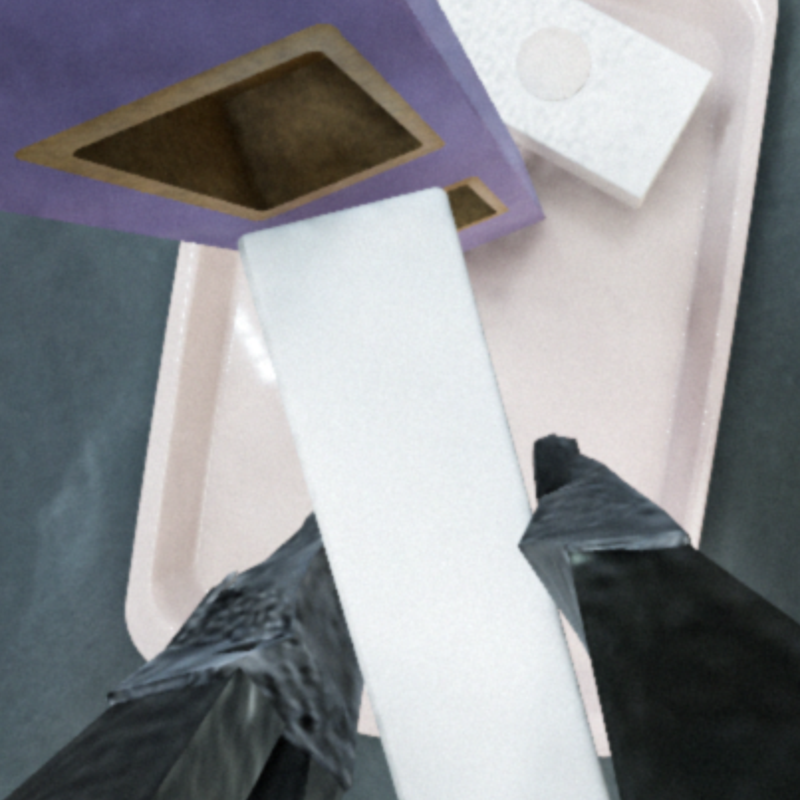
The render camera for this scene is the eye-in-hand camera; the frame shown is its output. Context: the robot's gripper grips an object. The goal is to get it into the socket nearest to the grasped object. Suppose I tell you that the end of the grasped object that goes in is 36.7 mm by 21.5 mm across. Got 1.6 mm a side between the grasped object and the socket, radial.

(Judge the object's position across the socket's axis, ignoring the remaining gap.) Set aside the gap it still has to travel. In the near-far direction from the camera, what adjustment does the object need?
Move it nearer the camera.
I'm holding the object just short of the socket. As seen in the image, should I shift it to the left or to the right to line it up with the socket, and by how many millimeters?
To the left, 5 mm
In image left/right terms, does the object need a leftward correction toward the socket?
Yes
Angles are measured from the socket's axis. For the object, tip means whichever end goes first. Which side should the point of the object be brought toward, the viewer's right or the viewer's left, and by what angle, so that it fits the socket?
The viewer's left, 5°
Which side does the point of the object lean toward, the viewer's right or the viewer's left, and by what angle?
The viewer's right, 5°
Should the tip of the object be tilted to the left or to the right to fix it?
The tip should be tilted to the left.
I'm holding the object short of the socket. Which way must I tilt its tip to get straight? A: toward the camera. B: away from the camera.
B
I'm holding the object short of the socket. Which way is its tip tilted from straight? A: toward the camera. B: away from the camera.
A
